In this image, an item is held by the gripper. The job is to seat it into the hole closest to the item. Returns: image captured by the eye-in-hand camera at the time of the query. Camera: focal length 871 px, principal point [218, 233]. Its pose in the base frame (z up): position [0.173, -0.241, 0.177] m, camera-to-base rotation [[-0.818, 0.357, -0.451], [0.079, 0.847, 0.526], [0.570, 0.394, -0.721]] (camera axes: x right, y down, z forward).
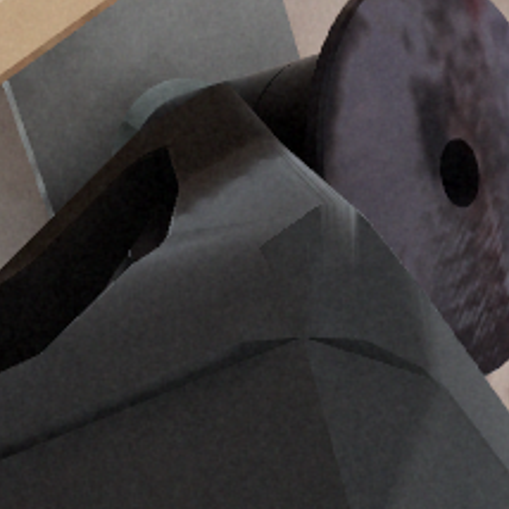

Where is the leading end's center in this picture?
[210, 207]

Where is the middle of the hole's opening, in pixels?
[203, 193]

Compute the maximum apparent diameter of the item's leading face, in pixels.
232 px

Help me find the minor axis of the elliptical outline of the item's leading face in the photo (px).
174 px

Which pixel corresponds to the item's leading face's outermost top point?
[190, 92]

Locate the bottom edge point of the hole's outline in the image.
[225, 307]

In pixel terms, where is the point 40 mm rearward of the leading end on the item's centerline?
[433, 176]

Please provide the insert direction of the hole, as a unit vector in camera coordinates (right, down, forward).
[-0.70, 0.11, 0.70]

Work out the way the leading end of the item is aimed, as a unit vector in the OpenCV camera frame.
[-0.66, 0.07, 0.74]

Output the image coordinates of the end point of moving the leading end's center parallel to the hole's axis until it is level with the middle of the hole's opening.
[181, 212]

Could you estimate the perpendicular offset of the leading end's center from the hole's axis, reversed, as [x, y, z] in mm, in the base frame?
[-5.7, -0.4, -2.2]

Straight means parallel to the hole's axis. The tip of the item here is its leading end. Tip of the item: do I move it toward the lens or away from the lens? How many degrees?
Toward the lens, 4°

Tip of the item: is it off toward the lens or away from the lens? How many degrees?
Away from the lens, 4°

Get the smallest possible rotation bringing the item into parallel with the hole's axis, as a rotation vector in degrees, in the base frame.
[1, -4, -1]

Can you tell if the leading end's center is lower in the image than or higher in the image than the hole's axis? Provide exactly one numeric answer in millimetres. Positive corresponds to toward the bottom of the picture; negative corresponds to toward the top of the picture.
2

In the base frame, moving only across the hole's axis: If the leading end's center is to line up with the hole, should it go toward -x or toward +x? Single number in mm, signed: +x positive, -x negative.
-6

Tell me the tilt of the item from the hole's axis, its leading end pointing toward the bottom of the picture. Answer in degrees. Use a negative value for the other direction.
-2

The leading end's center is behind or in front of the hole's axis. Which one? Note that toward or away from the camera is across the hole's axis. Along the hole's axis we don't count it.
In front

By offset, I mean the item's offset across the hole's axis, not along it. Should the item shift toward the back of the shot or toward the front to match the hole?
Toward the back

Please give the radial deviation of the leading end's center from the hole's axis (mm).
6 mm
